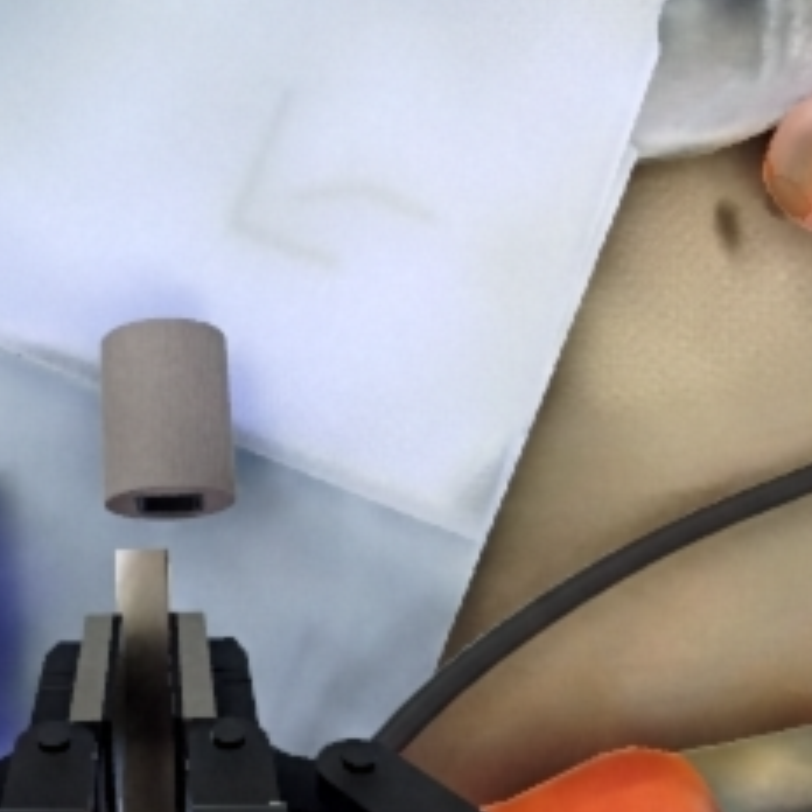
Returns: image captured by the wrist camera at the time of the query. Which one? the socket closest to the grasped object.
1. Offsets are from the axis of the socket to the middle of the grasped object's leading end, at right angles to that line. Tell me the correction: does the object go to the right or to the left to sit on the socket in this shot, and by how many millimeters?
To the right, 6 millimeters

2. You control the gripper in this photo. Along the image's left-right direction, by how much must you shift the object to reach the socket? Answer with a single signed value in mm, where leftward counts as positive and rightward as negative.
-6 mm
